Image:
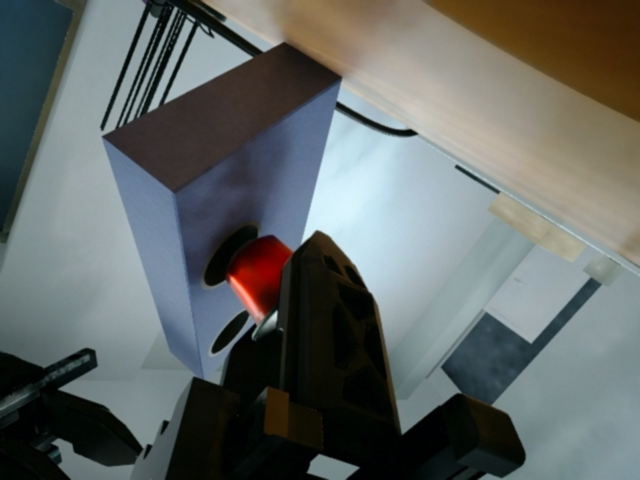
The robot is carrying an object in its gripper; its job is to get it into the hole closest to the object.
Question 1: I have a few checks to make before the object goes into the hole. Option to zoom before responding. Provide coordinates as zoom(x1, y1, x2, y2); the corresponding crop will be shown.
zoom(160, 170, 310, 320)
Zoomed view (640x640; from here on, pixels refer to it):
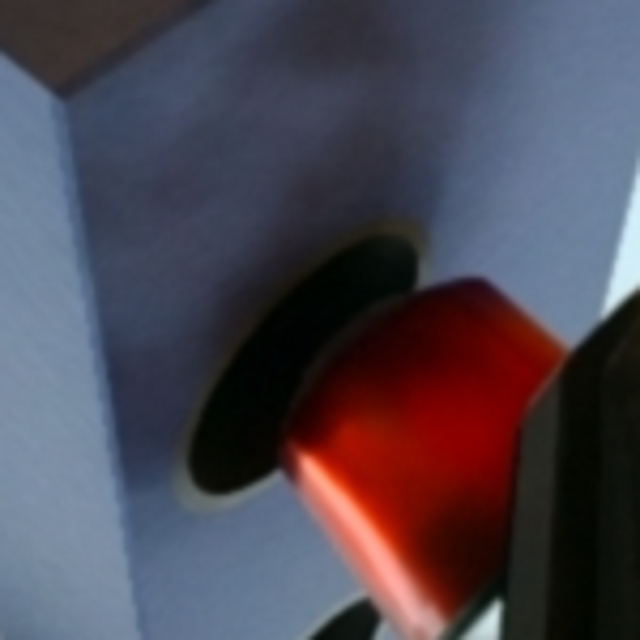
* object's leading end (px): (354, 343)
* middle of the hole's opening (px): (309, 365)
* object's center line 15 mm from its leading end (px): (471, 467)
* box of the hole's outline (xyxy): [188, 233, 418, 494]
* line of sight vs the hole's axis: 68°
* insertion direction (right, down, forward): [-0.78, -0.58, 0.23]
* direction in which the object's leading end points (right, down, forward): [-0.69, -0.69, 0.20]
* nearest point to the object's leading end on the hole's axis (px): (324, 378)
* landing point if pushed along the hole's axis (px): (339, 331)
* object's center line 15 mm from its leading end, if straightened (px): (486, 447)

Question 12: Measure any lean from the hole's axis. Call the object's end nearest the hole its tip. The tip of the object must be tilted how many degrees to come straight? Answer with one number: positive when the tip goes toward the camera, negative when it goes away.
-3°
